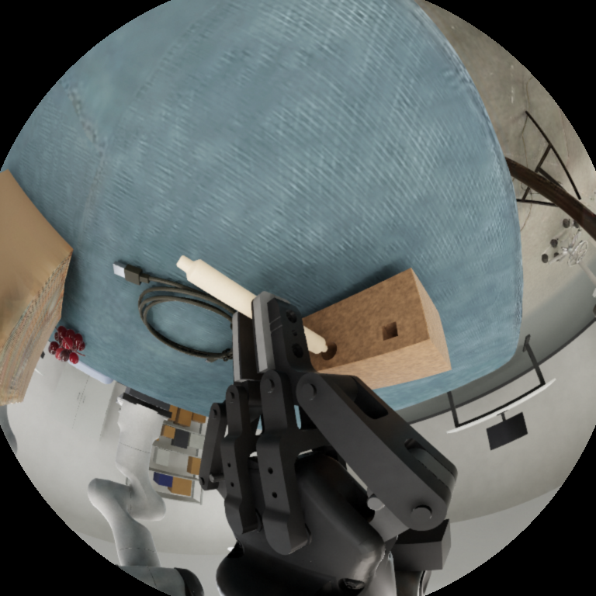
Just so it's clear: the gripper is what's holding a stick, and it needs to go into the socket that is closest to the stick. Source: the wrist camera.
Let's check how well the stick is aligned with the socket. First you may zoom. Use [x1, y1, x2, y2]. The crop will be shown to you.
[270, 290, 370, 390]
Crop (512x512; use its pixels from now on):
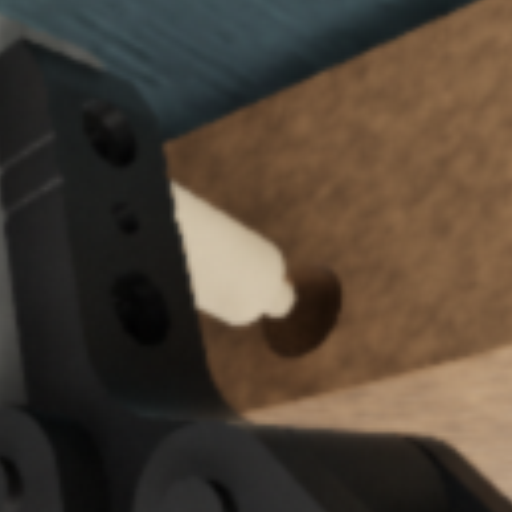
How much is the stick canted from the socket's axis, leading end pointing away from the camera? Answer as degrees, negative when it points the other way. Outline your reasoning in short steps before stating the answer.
If it were straight, the stick would be seen about 46° from end-on
It's seen about 46° from end-on
Its back end leans 46 - 46 = 0°
Answer: 0
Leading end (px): (283, 302)
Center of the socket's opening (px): (301, 310)
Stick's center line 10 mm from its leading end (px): (230, 272)
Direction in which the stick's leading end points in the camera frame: [0.70, 0.50, 0.51]
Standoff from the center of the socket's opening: 1.8 mm
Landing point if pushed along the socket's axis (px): (292, 307)
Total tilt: 1 deg
